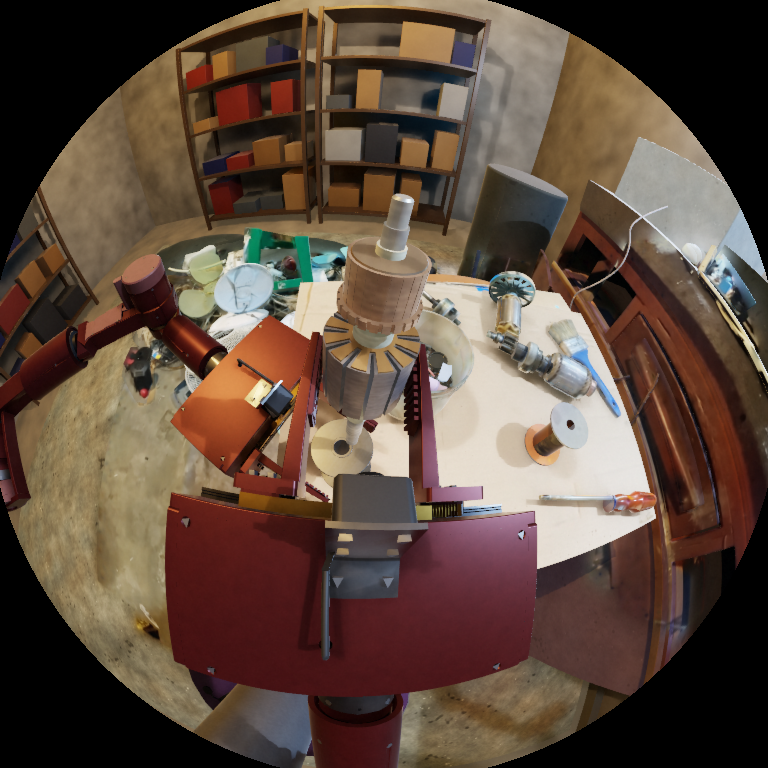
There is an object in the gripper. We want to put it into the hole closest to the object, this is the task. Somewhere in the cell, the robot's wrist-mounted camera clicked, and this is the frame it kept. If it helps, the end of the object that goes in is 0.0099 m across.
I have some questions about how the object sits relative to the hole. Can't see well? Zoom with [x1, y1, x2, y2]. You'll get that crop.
[300, 390, 400, 490]
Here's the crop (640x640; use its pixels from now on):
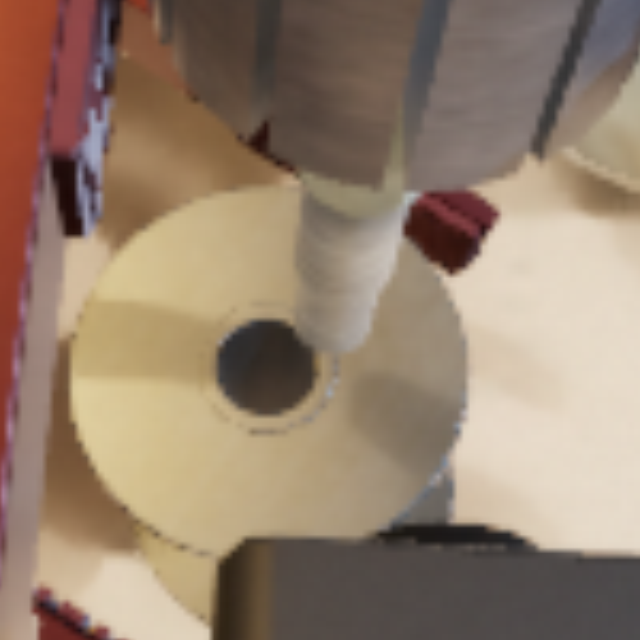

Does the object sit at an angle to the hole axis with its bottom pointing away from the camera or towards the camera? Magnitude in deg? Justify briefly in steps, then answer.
If it were straight, the object would be seen about 21° from end-on
It's seen about 24° from end-on
Its tail end leans 24 - 21 = 3° away from the camera, so its bottom points towards the camera
Answer: Towards, 3°

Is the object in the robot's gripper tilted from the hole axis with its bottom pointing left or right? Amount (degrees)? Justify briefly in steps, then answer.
Bottom at (331,322)
50 mm back along its center line: (368,130)
If it were straight, that would be at (317,152)
The difference has a component of 52.9 px right
At about 9.64 px/mm, that's 52.9 / 9.64 = 5.5 mm
Its tail end leans asin(5.5 / 50) = 6° that way, so its bottom points left
Answer: Left, 6°
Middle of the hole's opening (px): (267,366)

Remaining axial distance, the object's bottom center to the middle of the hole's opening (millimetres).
Unclear from this far: probably 7 to 33 mm. A closer look would help.
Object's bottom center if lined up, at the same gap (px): (259,329)
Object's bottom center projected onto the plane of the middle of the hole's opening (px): (334,360)
